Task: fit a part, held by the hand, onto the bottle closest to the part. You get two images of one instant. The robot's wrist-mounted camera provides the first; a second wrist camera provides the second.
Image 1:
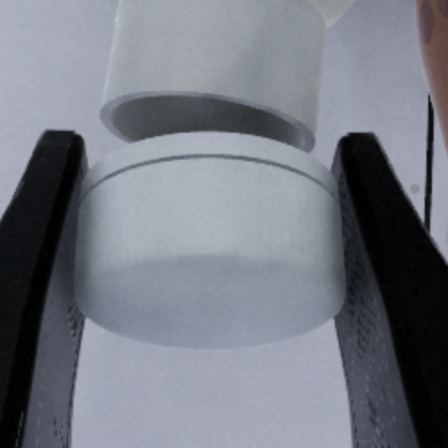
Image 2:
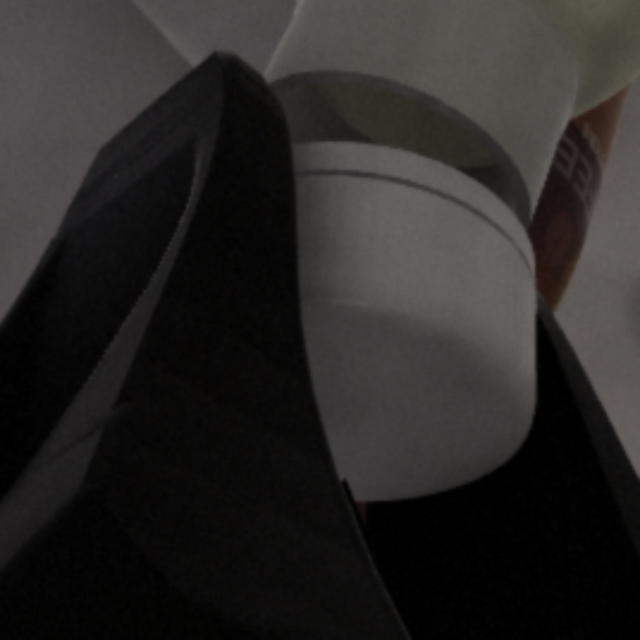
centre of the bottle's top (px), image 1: (206, 133)
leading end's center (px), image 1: (209, 203)
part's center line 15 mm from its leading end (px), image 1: (210, 294)
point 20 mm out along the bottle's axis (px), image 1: (189, 260)
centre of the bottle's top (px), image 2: (381, 179)
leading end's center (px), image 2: (348, 269)
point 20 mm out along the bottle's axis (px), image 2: (315, 332)
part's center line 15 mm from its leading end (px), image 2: (336, 392)
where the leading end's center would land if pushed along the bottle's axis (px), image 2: (381, 192)
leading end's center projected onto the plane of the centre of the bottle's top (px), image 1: (217, 138)

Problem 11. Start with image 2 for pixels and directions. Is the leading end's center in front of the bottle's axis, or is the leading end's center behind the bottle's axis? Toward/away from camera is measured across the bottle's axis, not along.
behind

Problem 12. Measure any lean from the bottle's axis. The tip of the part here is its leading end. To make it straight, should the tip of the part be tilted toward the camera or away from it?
The tip should be tilted 9° toward the camera.
